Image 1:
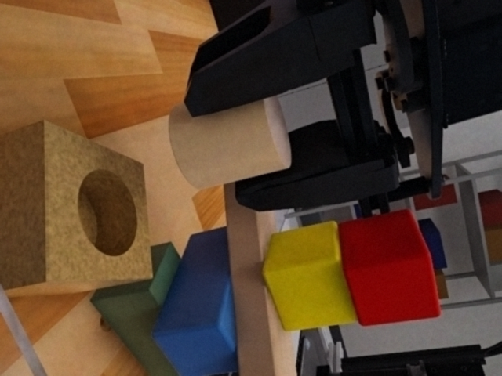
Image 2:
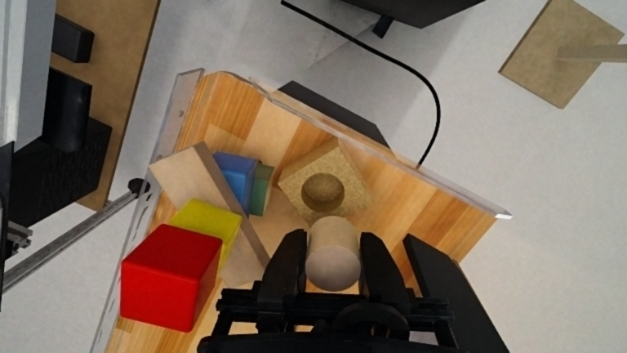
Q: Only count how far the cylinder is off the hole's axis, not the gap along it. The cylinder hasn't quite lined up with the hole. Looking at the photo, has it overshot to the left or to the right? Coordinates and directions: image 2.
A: It has overshot to the right.
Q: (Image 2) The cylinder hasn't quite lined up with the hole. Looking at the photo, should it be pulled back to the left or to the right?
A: It should be pulled back to the left.
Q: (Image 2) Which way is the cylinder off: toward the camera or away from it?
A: Away from the camera, 14 mm.
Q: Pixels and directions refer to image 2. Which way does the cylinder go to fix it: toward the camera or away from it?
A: Toward the camera, 14 mm.
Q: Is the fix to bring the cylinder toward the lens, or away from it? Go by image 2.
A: Toward the lens, 14 mm.
